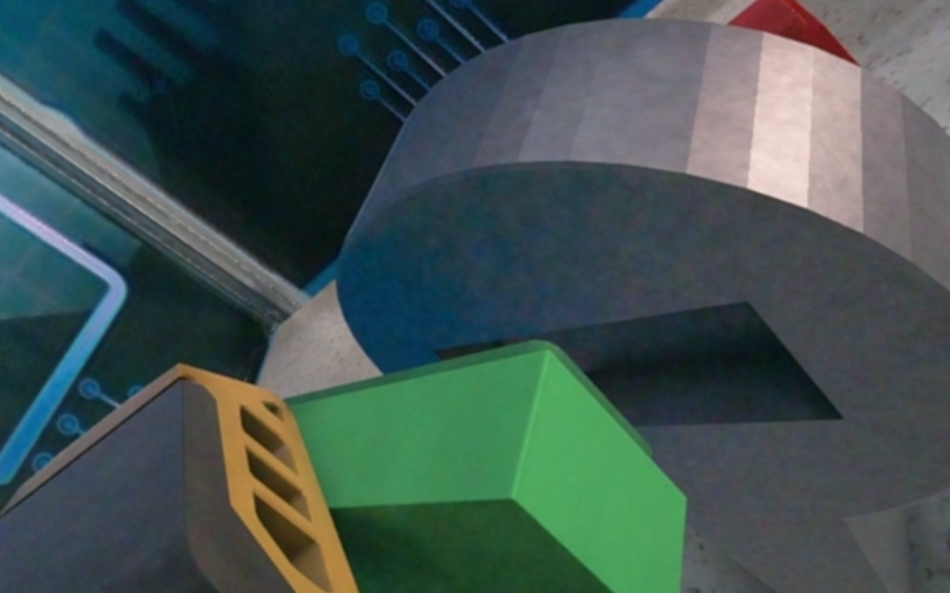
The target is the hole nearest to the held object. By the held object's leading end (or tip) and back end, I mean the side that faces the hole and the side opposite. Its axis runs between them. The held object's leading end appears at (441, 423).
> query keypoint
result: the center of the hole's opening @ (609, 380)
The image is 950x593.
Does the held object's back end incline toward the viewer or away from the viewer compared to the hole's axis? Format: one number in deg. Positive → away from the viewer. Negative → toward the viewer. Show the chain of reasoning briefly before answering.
If it were straight, the held object would be seen about 68° from end-on
It's seen about 61° from end-on
Its back end leans 68 - 61 = 7° toward the viewer, so its leading end points away from the viewer
So: -7

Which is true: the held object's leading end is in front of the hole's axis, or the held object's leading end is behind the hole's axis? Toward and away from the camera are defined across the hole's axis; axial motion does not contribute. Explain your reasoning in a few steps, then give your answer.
Leading end at (441, 423), hole at (609, 380)
Gap along the axis ≈ 25.6 mm
Pushed straight in, it lands at (485, 294)
Its miss has a component of 47.0 px toward the viewer
Scale that way ≈ 2.85 px/mm
Offset = 47.0 / 2.85 = 16.5 mm
So: in front

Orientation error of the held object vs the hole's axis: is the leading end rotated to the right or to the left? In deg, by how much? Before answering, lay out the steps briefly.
Leading end at (441, 423)
20 mm back along its center line: (400, 544)
If it were straight, that would be at (398, 548)
The difference has a component of 2.7 px to the right
At about 7.18 px/mm, that's 2.7 / 7.18 = 0.4 mm
Its back end leans asin(0.4 / 20) = 1° that way, so its leading end points to the left
So: left, 1°

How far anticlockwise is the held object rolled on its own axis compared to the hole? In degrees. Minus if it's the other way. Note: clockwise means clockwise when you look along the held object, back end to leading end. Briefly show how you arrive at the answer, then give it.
Across its leading end, its midline runs from (387, 372) to (491, 470)
Matched to the hole, that would run from (387, 372) to (491, 470)
So it's rolled about 0°
So: 0
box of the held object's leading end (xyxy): [275, 333, 661, 481]
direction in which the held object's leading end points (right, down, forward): [0.37, -0.67, 0.64]
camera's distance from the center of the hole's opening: 14.6 cm
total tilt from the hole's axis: 6°
